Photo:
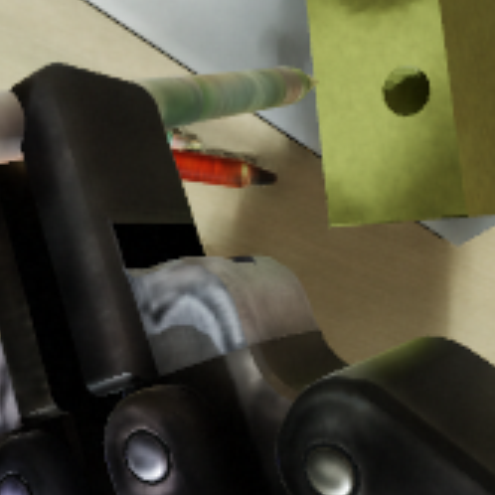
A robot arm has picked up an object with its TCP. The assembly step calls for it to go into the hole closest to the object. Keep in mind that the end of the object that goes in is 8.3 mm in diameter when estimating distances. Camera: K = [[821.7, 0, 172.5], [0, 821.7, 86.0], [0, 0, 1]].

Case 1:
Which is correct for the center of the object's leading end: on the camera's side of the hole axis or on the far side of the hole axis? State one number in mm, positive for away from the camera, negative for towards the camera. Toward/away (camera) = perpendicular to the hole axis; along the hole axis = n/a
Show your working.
Leading end at (315, 81), hole at (405, 90)
Gap along the axis ≈ 34.2 mm
Pushed straight in, it lands at (388, 93)
Its miss has a component of 17.3 px away from the camera
Scale that way ≈ 3.43 px/mm
Offset = 17.3 / 3.43 = 5.0 mm
=> 5.0
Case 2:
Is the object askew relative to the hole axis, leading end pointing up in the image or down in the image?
up
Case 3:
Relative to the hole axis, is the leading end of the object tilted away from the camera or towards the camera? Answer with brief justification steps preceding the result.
Leading end at (315, 81)
50 mm back along its center line: (222, 94)
If it were straight, that would be at (168, 59)
The difference has a component of 51.8 px towards the camera
At about 3.92 px/mm, that's 51.8 / 3.92 = 13.2 mm
Its back end leans asin(13.2 / 50) = 15° that way, so its leading end points away from the camera
=> away
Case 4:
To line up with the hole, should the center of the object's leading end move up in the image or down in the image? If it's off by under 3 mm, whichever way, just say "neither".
neither
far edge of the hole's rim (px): (382, 87)
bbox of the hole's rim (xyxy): [382, 65, 429, 116]
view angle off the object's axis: 20 deg
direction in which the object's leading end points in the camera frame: [0.49, -0.05, 0.87]
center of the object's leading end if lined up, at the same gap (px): (334, 78)
